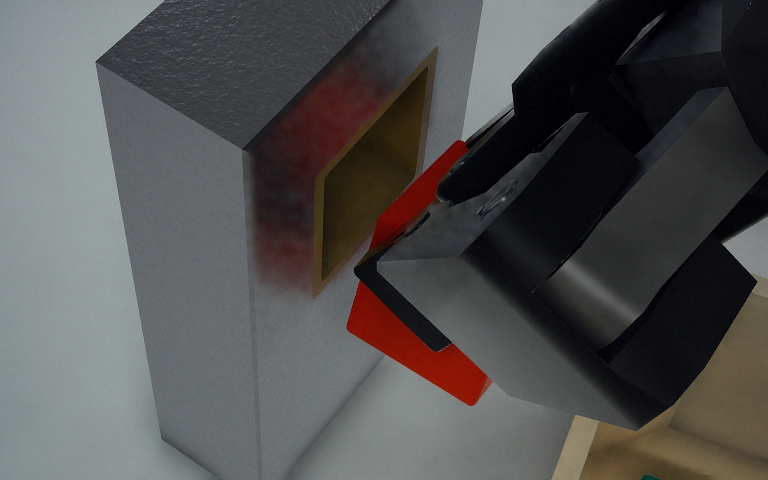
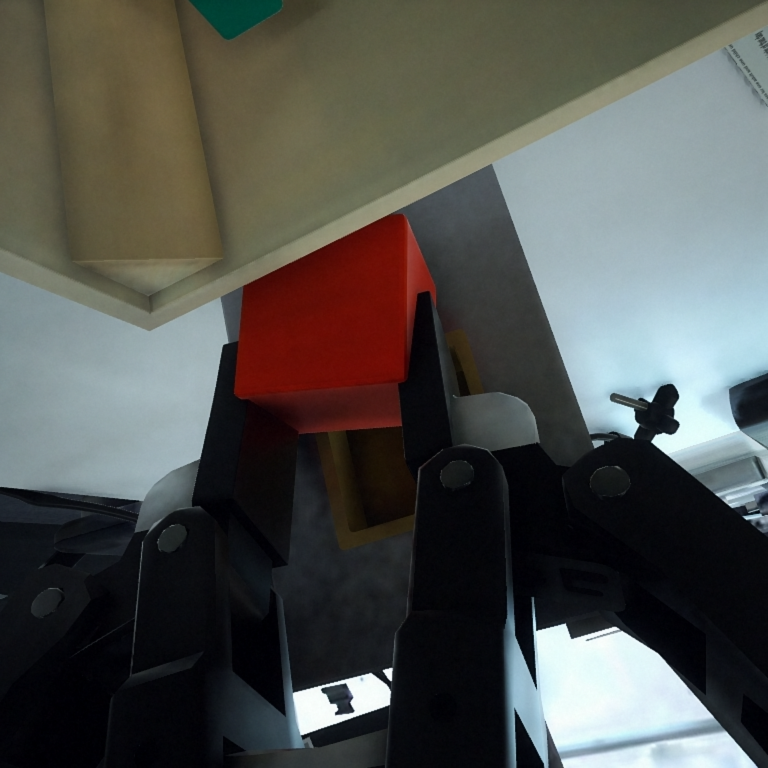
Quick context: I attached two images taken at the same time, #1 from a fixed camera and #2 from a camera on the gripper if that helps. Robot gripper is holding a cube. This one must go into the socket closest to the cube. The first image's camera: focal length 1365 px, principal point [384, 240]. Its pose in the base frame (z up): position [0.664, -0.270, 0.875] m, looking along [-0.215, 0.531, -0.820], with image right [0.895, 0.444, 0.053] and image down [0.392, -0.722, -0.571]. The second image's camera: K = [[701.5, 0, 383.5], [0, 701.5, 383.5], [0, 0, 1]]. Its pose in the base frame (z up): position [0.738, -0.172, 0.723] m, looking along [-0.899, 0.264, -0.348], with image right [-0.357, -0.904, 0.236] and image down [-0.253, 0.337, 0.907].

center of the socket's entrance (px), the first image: [373, 176]
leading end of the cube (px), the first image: [400, 233]
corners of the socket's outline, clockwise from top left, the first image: [428, 64], [415, 176], [321, 283], [324, 176]
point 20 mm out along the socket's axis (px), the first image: [468, 231]
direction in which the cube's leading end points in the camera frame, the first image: [-0.83, -0.50, 0.25]
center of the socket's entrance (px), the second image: [403, 436]
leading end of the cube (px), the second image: [366, 359]
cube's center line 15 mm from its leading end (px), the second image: [344, 330]
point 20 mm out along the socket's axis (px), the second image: [381, 409]
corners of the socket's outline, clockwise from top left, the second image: [317, 386], [455, 343], [499, 490], [350, 533]
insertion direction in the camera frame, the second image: [0.22, 0.30, 0.93]
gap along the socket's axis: 5.1 mm
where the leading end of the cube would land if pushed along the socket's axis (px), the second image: [372, 367]
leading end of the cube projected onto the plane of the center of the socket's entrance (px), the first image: [377, 220]

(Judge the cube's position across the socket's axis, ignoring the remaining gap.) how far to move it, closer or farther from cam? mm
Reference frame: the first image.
closer, 15.3 mm

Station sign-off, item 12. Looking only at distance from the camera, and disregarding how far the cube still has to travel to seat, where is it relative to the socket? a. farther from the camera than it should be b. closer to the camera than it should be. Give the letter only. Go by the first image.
a

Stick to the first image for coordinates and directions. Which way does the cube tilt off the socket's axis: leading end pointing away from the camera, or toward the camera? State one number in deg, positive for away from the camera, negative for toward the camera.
-2

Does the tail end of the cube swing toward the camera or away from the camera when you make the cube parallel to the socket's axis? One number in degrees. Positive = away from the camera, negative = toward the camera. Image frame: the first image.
-2

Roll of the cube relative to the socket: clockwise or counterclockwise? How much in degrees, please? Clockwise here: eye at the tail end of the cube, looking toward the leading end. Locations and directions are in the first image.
14° clockwise
